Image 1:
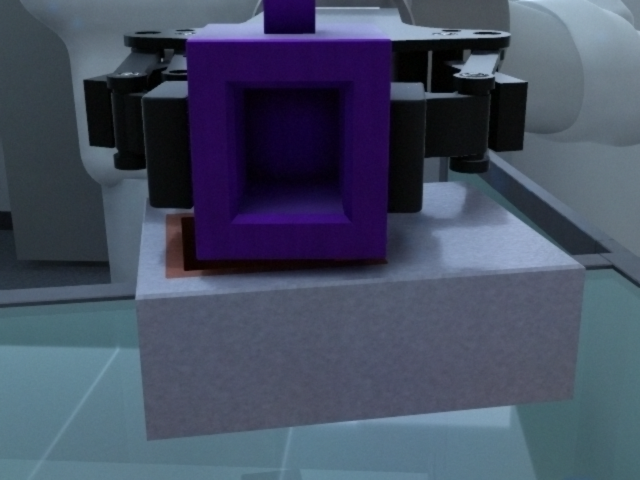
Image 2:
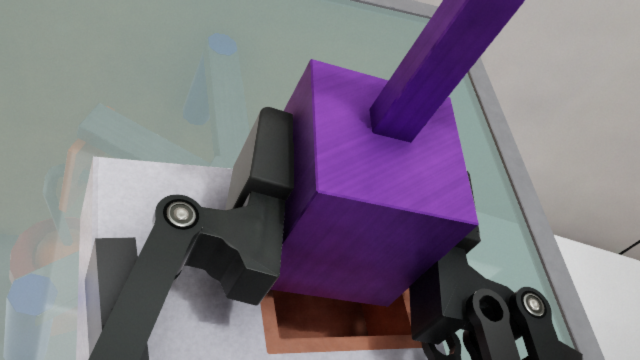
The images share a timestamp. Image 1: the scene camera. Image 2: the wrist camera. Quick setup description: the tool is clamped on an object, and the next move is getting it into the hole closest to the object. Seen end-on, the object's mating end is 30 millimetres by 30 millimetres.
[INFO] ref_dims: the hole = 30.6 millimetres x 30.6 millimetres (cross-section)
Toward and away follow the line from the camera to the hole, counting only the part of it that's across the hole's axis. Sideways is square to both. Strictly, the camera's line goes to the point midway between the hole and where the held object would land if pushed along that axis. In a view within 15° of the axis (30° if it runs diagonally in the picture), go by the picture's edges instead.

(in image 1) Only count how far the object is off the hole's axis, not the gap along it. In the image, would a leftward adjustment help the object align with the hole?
Yes

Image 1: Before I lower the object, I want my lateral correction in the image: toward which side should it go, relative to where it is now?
The left.

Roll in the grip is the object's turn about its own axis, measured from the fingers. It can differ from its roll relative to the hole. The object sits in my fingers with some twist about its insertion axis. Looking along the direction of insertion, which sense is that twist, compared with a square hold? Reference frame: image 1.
Counterclockwise

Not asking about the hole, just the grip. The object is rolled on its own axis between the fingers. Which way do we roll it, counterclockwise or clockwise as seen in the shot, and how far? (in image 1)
Clockwise, 4.9°

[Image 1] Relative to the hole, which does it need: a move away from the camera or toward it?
away

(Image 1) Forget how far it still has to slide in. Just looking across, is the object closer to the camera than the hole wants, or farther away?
closer

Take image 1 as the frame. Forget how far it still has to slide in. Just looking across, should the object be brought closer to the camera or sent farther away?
farther away

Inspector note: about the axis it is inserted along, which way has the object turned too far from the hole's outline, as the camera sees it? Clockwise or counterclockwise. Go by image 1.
clockwise

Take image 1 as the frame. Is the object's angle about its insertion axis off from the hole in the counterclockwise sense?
No.
